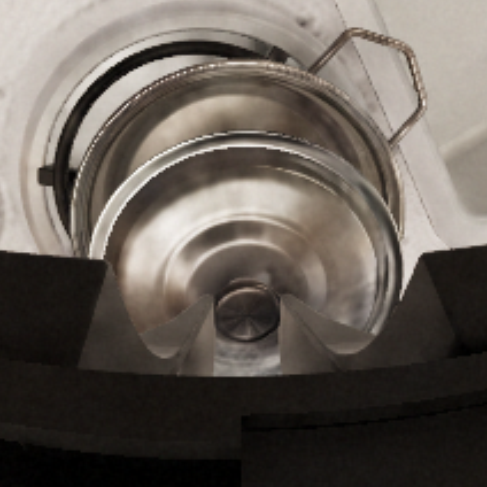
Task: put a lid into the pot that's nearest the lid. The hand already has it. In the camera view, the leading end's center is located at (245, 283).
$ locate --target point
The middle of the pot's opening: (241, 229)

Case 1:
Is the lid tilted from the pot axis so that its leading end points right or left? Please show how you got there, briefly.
Leading end at (245, 283)
20 mm back along its center line: (246, 312)
If it were straight, that would be at (252, 312)
The difference has a component of 5.5 px left
At about 3.96 px/mm, that's 5.5 / 3.96 = 1.4 mm
Its rear end leans asin(1.4 / 20) = 4° that way, so its leading end points right
So: Right

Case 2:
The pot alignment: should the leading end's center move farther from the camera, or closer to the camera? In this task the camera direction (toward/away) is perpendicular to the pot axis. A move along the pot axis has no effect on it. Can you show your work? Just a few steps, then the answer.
Leading end at (245, 283), pot at (241, 229)
Gap along the axis ≈ 5.8 mm
Pushed straight in, it lands at (244, 275)
Its miss has a component of 46.0 px farther from the camera
Scale that way ≈ 3.11 px/mm
Offset = 46.0 / 3.11 = 14.8 mm
So: Closer

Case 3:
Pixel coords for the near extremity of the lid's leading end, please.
(211, 132)
